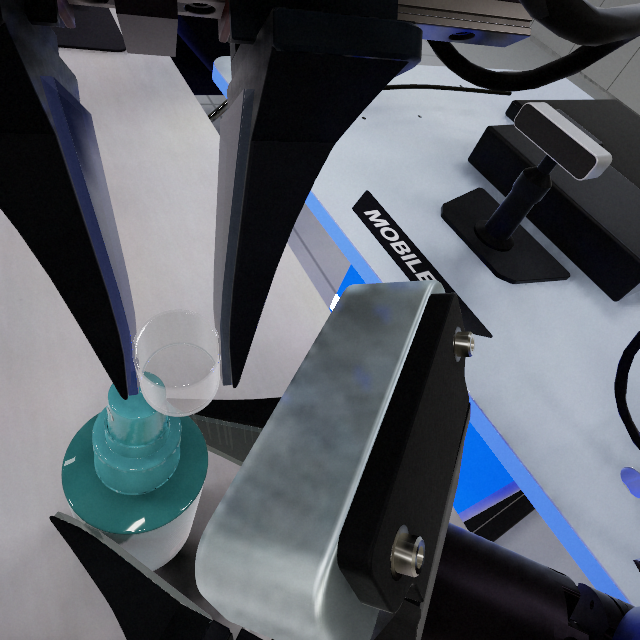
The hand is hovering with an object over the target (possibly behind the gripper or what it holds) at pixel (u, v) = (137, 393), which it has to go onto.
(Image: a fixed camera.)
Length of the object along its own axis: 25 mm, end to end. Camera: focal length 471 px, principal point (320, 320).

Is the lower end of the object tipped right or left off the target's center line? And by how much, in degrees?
5° right

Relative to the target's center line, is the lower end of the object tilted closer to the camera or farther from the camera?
Farther

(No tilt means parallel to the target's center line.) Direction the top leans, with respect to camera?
Toward the camera.

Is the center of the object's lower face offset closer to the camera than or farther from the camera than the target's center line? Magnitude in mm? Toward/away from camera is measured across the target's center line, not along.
2.9 mm farther
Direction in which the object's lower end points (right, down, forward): [-0.24, 0.39, 0.89]
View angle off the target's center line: 29°
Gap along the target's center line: 3.1 mm
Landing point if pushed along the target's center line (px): (179, 384)
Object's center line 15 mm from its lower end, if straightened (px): (185, 347)
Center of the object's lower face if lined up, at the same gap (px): (137, 387)
